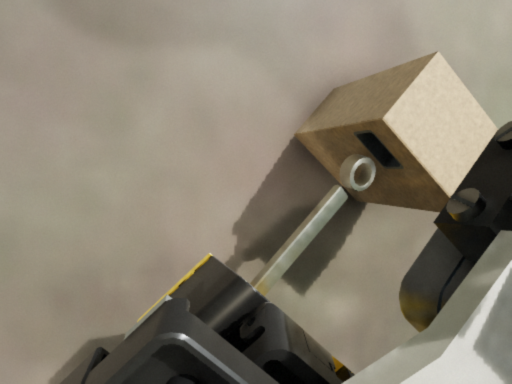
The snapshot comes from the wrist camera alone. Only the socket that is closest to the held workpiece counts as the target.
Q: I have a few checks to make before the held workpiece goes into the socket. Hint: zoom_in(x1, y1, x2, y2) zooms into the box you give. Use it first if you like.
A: zoom_in(300, 100, 460, 260)
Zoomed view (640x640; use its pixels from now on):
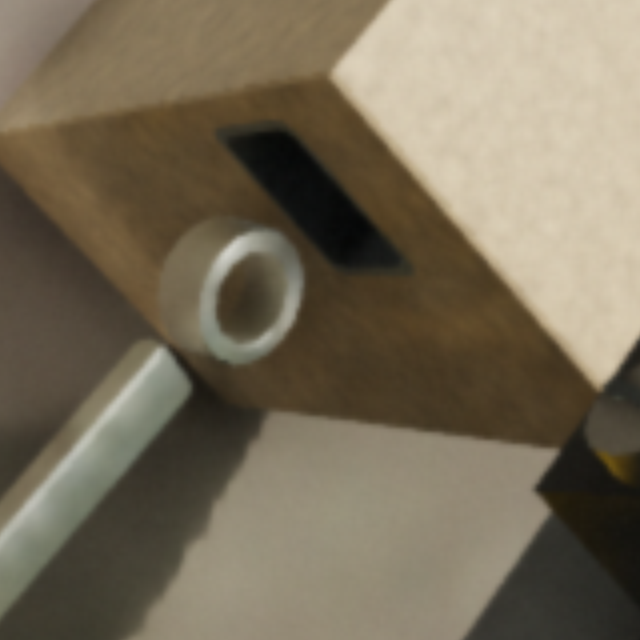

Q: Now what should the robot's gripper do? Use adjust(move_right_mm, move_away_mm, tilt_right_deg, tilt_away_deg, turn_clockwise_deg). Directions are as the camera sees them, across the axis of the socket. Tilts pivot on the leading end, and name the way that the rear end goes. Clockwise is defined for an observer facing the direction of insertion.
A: adjust(0.6, -0.4, 1, -1, -18)
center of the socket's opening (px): (312, 200)
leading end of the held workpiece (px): (274, 239)
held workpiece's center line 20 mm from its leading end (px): (155, 377)
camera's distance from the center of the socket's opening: 18.9 cm
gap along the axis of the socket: 5.9 mm
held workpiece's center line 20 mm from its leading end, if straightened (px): (159, 379)
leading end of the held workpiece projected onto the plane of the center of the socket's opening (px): (307, 198)
